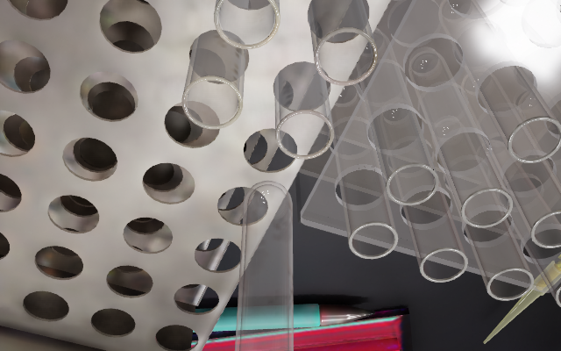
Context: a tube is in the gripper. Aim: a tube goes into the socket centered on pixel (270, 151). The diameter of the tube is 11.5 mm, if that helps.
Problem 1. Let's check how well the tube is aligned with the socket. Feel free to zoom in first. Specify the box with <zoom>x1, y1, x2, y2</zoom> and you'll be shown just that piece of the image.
<zoom>90, 51, 390, 351</zoom>
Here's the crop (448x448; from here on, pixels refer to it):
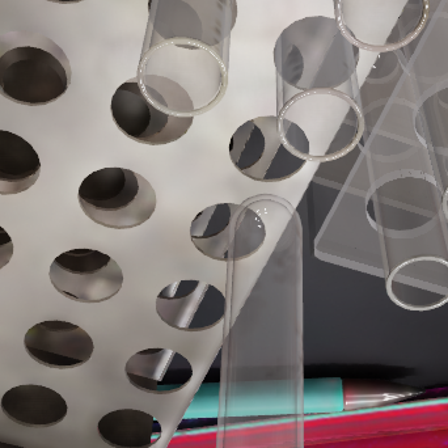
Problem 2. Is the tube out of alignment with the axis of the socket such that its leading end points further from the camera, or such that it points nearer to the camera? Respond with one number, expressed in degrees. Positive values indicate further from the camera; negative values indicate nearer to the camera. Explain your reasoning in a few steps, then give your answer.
If it were straight, the tube would be seen about 38° from end-on
It's seen about 48° from end-on
Its back end leans 48 - 38 = 10° further from the camera, so its leading end points nearer to the camera
Answer: -10
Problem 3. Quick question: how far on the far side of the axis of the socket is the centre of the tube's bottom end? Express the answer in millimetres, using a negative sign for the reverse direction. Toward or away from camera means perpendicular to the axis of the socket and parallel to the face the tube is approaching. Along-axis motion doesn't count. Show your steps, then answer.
Leading end at (266, 202), socket at (269, 149)
Gap along the axis ≈ 2.1 mm
Pushed straight in, it lands at (266, 194)
Its miss has a component of 45.2 px further from the camera
Scale that way ≈ 5.0 px/mm
Offset = 45.2 / 5.0 = 9.0 mm
Answer: 9.0
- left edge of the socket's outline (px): (228, 150)
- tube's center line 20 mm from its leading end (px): (263, 302)
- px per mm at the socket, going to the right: 6.3
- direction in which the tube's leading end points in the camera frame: [0.01, -0.73, 0.68]
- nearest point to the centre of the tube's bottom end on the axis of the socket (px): (269, 157)
